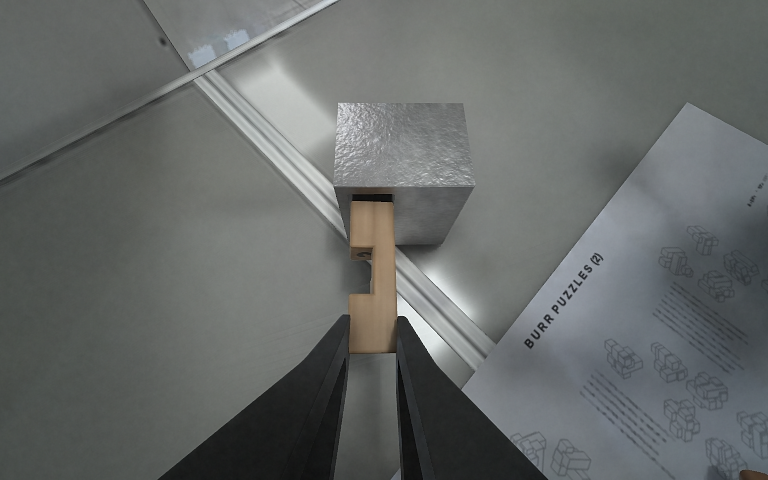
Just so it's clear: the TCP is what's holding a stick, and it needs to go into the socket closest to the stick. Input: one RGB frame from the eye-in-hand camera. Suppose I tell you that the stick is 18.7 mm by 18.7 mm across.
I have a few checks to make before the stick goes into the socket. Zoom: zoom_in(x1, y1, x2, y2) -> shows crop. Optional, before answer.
zoom_in(260, 160, 480, 380)
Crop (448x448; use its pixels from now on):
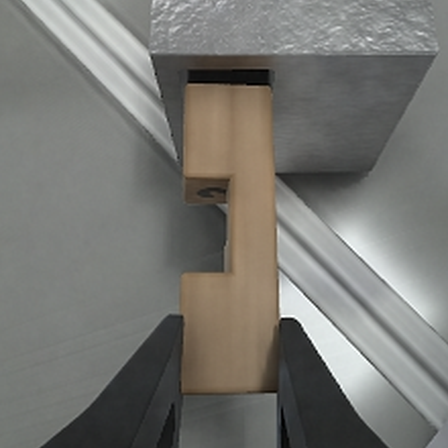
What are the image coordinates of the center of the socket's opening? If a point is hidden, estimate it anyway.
(227, 93)
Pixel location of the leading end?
(226, 102)
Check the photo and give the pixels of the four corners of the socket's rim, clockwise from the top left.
(177, 69), (275, 69), (270, 113), (186, 113)
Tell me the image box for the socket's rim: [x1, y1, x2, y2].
[177, 69, 275, 113]
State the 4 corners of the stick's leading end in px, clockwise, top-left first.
(185, 80), (272, 84), (261, 121), (184, 119)
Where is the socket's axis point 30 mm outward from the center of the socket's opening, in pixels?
(227, 219)
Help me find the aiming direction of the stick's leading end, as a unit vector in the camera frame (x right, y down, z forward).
[-0.02, -0.93, 0.36]
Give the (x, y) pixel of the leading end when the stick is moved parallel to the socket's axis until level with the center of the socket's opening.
(226, 93)
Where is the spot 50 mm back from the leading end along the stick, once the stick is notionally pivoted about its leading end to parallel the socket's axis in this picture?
(224, 329)
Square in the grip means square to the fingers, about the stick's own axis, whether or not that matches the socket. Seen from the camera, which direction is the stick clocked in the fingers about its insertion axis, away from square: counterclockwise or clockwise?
clockwise
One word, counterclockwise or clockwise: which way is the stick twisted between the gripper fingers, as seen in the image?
clockwise
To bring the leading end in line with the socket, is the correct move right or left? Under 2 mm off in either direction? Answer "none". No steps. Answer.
none
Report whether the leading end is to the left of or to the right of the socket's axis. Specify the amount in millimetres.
left, 0.3 mm
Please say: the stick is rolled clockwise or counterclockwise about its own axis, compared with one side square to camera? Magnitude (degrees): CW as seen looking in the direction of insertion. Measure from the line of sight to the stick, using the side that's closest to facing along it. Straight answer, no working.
clockwise, 4.2°
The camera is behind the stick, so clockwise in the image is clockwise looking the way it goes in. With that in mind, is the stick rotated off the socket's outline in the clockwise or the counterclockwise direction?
It's rotated off in the clockwise direction.
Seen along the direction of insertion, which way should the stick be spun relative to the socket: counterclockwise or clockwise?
It should be spun counterclockwise.
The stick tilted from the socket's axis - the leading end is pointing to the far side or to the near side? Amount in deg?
near side, 0.5°
